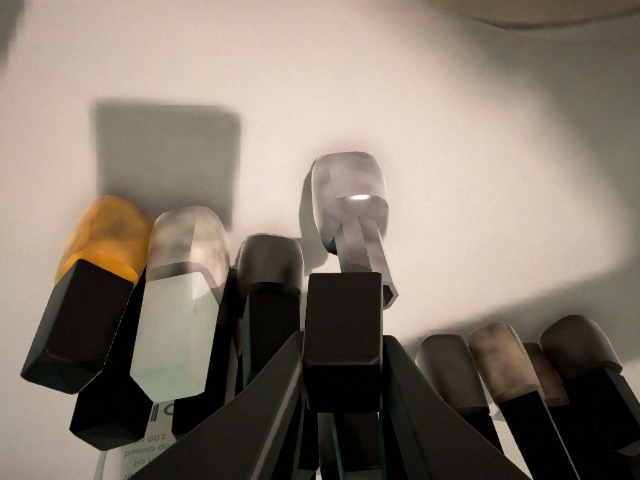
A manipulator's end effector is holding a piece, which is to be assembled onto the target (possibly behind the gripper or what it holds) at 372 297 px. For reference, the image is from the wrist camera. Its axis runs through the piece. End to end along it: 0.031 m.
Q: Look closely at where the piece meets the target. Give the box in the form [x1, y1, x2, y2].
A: [200, 200, 470, 470]
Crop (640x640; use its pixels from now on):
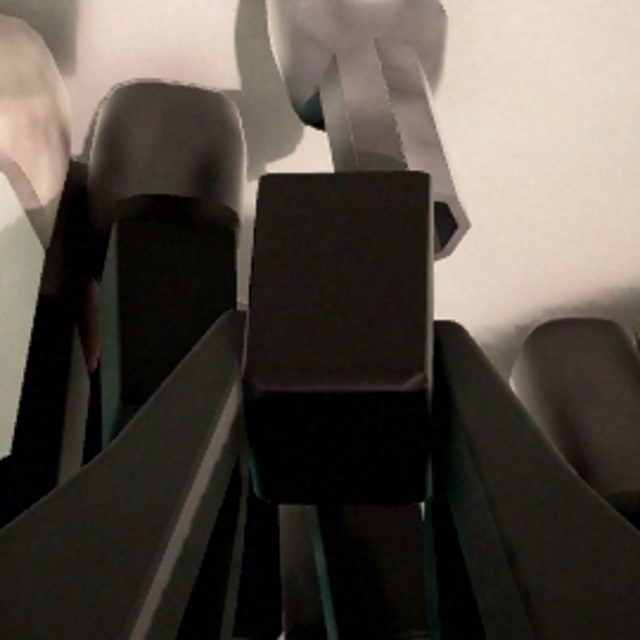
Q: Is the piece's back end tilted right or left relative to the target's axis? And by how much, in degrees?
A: Left, 7°
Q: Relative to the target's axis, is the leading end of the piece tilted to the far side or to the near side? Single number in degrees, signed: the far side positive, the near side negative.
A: 14
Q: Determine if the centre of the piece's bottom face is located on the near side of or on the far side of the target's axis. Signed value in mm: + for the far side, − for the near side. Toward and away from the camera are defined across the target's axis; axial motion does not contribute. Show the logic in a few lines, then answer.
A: Leading end at (347, 244), target at (408, 231)
Gap along the axis ≈ 4.1 mm
Pushed straight on, it lands at (343, 217)
Its miss has a component of 26.3 px to the near side
Scale that way ≈ 5.6 px/mm
Offset = 26.3 / 5.6 = 4.7 mm
Final answer: -4.7
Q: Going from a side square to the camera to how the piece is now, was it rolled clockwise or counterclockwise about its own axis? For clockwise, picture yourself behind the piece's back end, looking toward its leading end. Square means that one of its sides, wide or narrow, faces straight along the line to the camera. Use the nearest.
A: Counterclockwise
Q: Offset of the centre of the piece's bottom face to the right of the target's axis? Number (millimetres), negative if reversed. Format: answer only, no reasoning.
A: -7.3
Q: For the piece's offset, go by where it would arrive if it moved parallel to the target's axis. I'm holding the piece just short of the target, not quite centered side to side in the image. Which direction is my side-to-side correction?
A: Rightward.
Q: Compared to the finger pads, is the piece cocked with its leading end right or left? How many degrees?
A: Right, 1°
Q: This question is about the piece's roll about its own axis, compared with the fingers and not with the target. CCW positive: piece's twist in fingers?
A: +5°
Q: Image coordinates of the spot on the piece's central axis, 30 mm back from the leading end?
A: (338, 440)
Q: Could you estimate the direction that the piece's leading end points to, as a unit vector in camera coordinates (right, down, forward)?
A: [0.08, -0.47, 0.88]
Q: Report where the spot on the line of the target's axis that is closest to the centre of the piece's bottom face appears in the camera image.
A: (415, 257)
